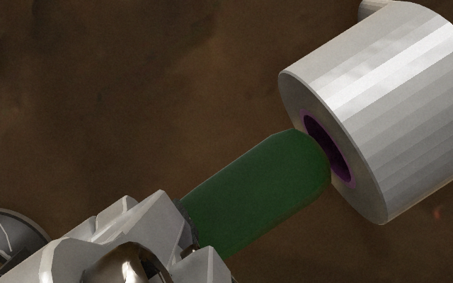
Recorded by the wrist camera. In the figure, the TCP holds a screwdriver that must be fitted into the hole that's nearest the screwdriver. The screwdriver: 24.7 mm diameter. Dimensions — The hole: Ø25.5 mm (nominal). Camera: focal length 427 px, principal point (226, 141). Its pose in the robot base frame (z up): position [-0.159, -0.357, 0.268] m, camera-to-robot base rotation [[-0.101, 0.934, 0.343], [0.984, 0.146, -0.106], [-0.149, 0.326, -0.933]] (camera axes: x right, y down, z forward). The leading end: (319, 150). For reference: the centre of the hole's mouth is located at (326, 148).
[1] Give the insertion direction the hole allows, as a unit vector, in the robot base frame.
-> [-0.57, 0.75, -0.33]
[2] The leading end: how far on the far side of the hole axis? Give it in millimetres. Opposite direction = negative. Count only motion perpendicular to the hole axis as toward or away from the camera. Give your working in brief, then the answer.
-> Leading end at (319, 150), hole at (326, 148)
Gap along the axis ≈ 2.5 mm
Pushed straight in, it lands at (326, 146)
Its miss has a component of 1.1 px towards the camera
Scale that way ≈ 0.7 px/mm
Offset = 1.1 / 0.7 = 1.6 mm
Final answer: -1.6
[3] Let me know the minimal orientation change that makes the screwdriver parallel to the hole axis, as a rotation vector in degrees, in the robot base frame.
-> [0, 0, -1]
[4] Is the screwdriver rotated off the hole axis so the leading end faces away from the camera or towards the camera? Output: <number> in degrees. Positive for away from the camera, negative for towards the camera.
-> 0
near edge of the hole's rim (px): (334, 143)
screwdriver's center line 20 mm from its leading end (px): (266, 185)
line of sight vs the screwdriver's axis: 79°
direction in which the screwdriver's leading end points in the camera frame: [0.84, -0.54, 0.03]
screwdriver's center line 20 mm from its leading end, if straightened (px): (266, 184)
